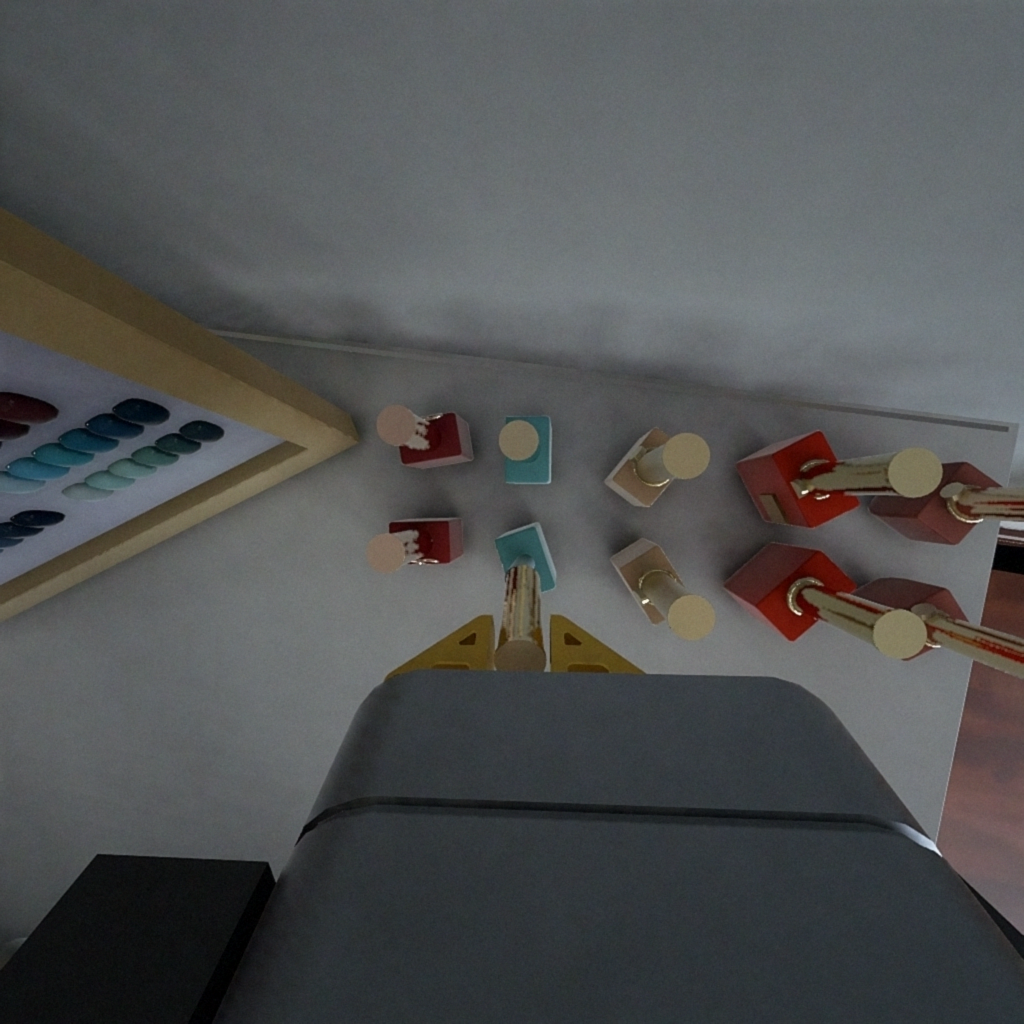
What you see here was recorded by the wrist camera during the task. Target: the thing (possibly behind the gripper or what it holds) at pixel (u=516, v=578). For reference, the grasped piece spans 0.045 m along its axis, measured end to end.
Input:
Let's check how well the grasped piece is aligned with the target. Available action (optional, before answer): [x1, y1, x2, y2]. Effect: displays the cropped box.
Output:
[480, 540, 580, 640]
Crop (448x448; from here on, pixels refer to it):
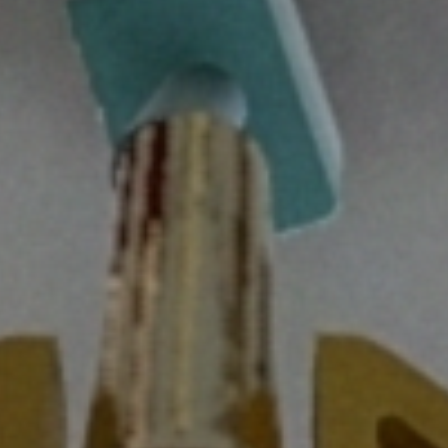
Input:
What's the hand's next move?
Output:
Swing the grasped piece's rear end 3° to the left and 20° toward the top of the picture, pivoting on its leading end. Move the grasped piece 2.7 mm to the left. Then slide it straight on.
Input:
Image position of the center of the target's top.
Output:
(165, 172)
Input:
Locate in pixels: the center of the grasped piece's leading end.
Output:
(193, 180)
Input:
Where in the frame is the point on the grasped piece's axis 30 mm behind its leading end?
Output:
(185, 401)
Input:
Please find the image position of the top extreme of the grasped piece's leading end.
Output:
(192, 112)
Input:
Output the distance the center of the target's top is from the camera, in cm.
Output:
17.3 cm
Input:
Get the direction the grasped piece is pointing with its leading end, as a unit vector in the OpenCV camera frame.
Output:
[0.04, -0.37, 0.93]
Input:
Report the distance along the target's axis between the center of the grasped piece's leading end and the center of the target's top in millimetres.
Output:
Unclear when looking along the axis: about 0 to 15 mm. A side view would settle it.
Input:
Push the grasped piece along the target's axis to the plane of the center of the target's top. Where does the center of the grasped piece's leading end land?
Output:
(197, 171)
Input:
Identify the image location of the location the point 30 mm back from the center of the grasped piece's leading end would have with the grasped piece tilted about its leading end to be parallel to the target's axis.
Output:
(157, 260)
